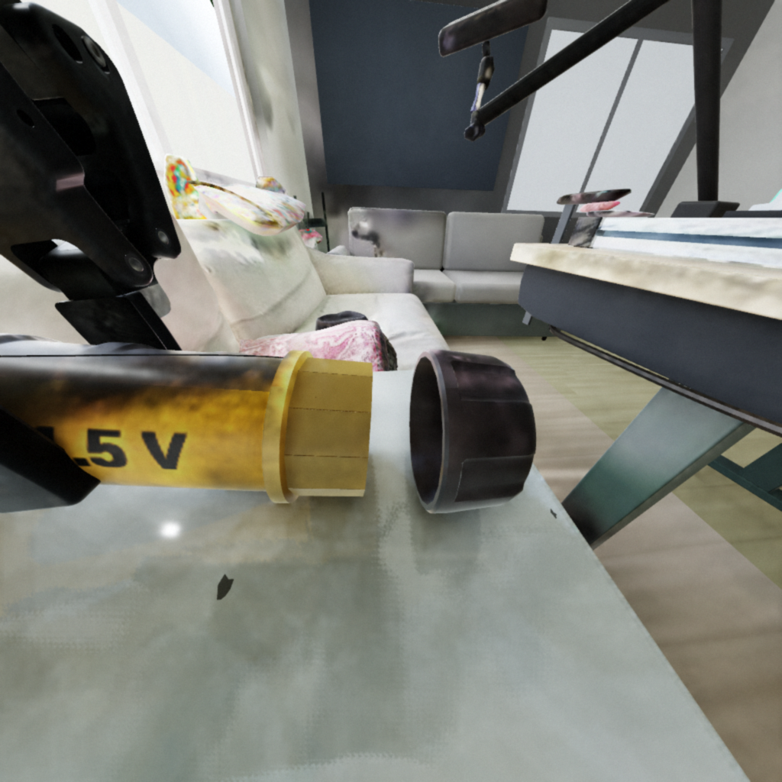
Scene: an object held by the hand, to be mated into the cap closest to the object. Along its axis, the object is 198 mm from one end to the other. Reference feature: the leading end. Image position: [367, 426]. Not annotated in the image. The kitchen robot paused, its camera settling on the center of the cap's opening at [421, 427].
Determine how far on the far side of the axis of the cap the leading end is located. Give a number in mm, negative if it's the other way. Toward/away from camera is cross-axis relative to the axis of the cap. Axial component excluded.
7
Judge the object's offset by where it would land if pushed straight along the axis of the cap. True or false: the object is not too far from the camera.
False
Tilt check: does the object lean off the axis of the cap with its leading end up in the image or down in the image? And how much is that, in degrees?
Down, 3 deg
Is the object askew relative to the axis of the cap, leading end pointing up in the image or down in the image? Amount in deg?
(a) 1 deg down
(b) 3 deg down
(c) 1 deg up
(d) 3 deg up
b
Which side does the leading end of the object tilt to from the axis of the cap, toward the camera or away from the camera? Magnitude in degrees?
Away, 3 deg
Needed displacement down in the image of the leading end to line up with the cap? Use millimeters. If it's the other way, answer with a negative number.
0
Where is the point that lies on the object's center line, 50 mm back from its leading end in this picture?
[216, 419]
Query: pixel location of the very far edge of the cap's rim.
[409, 427]
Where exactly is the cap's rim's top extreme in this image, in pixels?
[420, 359]
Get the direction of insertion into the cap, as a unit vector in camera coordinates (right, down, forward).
[1.00, 0.01, 0.09]
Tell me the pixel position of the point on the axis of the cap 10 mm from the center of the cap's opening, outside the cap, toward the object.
[391, 427]
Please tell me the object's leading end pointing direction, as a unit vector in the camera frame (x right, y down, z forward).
[0.99, 0.07, 0.13]
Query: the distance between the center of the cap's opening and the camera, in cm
8.1 cm
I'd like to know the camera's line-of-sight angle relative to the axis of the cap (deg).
78 deg
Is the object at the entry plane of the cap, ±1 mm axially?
No
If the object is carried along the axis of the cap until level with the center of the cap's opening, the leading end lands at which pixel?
[417, 426]
